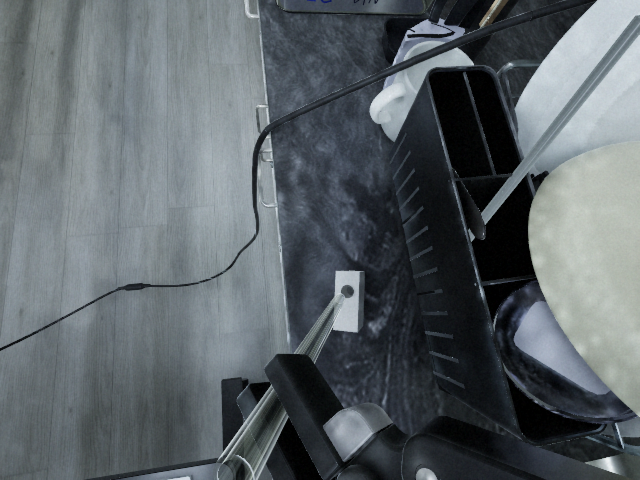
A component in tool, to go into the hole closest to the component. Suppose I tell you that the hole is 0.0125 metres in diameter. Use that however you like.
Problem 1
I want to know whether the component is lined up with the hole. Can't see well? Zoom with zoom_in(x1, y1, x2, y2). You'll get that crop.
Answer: zoom_in(300, 240, 400, 340)
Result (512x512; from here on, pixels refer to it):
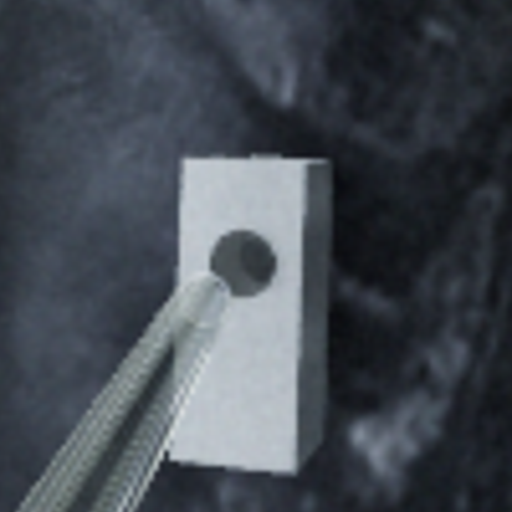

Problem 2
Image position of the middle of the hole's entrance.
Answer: (242,263)

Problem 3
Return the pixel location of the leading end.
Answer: (204,299)

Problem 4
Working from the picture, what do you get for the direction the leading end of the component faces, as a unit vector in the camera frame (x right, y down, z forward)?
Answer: [0.18, 0.00, 0.98]

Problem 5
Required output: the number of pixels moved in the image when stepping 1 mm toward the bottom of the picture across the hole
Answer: 5.5

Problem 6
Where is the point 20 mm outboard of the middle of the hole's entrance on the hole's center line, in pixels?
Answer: (219,272)

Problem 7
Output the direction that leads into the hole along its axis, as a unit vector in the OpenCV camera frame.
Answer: [0.29, 0.09, 0.95]

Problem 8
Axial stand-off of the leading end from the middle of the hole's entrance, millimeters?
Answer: Unclear when looking along the axis: roughly 0 to 29 mm. A look from the side would settle it.

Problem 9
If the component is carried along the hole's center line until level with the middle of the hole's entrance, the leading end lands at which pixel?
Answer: (217,294)

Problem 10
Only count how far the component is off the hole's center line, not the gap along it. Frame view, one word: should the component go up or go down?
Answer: up

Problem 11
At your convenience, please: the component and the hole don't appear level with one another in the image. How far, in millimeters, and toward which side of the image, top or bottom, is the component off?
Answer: Toward the bottom, 5.6 mm

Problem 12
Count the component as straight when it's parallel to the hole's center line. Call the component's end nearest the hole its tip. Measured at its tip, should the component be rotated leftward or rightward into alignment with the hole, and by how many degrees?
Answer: Rightward, 6°

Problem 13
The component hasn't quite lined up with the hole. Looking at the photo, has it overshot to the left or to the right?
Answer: It has overshot to the left.

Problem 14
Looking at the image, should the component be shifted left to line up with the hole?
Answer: No

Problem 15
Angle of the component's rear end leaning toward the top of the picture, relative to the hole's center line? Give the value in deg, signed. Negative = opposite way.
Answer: -5
